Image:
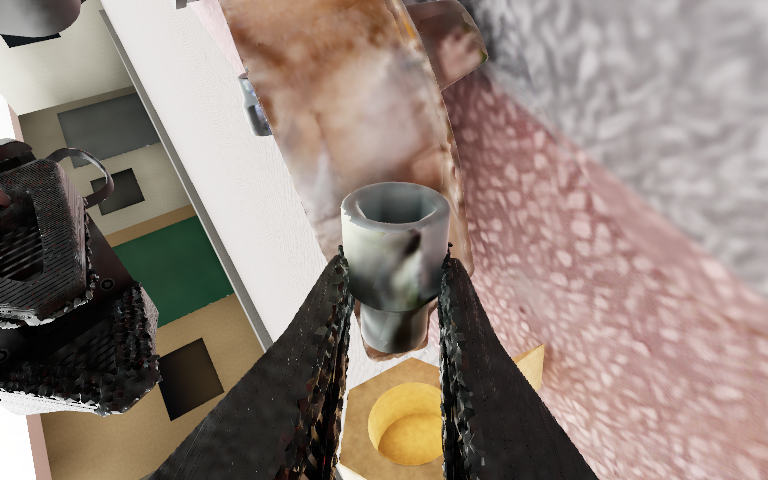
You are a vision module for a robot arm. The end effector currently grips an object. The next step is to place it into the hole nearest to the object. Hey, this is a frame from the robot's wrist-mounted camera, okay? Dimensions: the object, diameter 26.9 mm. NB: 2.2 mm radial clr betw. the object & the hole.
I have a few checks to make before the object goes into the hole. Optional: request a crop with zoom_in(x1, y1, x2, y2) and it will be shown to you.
zoom_in(160, 60, 580, 480)
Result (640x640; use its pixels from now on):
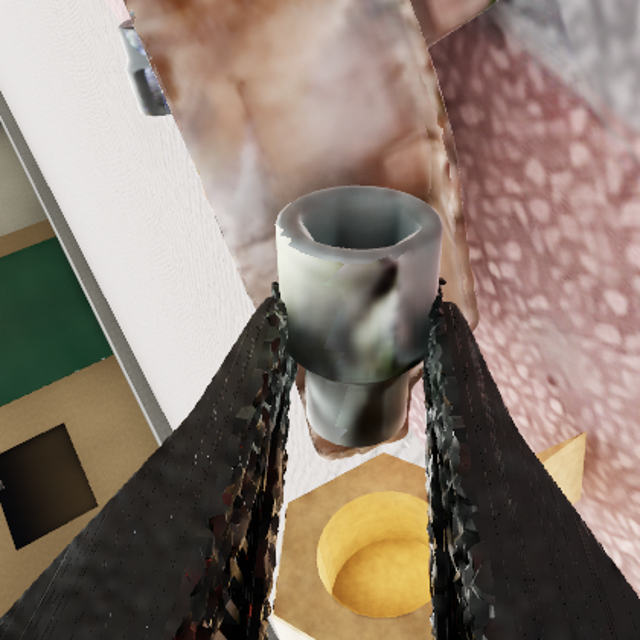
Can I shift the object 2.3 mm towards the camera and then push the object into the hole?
No. Tilt the object's rear end 9° left, pivoting on its leading end. Then make that move, and guide it straight in.
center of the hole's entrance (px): (384, 549)
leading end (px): (356, 412)
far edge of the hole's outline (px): (372, 492)
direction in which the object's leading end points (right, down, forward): [0.00, 0.85, 0.53]
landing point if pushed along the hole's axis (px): (382, 540)
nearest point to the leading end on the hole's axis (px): (358, 421)
